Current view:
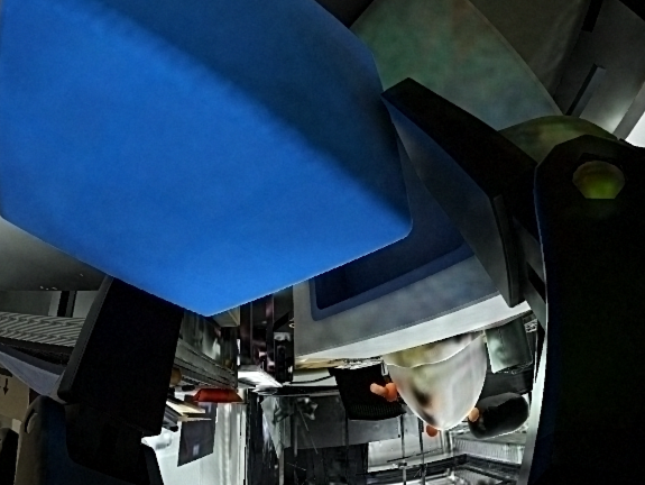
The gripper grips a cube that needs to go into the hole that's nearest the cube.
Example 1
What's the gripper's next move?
Tilt the cube's back end 13° down in the image, pivoting on its leading end. Move the cube 2.2 mm up in the image and 19.4 mm away from the camera. Then push it straight in.
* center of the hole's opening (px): x=364, y=202
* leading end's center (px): x=294, y=185
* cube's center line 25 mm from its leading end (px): x=203, y=127
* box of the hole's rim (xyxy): [305, 85, 466, 312]
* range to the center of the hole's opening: 11.7 cm
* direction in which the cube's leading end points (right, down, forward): [0.79, 0.44, 0.42]
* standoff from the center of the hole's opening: 38.0 mm
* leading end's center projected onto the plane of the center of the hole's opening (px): x=400, y=223
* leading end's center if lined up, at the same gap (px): x=266, y=166
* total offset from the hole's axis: 19.5 mm
